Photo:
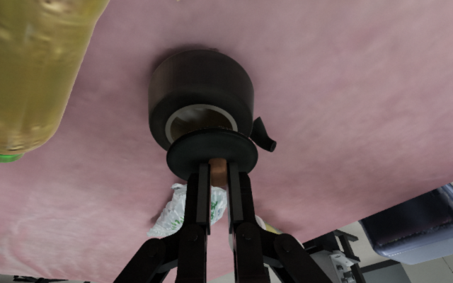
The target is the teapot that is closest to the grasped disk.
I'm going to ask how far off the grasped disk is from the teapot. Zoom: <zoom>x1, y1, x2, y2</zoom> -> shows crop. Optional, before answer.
<zoom>130, 50, 300, 220</zoom>
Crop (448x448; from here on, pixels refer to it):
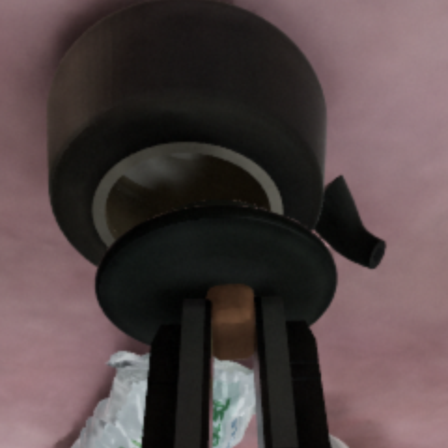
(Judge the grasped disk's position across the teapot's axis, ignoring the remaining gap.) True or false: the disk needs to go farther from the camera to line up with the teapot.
True
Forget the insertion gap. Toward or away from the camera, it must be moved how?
Away from the camera
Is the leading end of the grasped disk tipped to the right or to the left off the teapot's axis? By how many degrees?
0°
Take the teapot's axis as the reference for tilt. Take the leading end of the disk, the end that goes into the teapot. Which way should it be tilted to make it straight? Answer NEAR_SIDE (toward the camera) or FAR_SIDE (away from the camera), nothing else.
FAR_SIDE
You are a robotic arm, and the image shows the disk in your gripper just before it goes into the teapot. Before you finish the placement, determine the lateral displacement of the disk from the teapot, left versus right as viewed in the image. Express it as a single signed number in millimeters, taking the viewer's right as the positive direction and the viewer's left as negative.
+7.8 mm
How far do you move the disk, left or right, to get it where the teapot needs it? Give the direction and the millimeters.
7.8 mm left
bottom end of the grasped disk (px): (216, 254)
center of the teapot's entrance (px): (188, 218)
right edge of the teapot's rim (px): (271, 218)
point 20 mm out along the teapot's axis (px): (188, 267)
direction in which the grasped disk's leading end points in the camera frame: [-0.07, -0.76, 0.65]
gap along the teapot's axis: 26.3 mm
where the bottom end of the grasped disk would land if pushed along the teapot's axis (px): (214, 188)
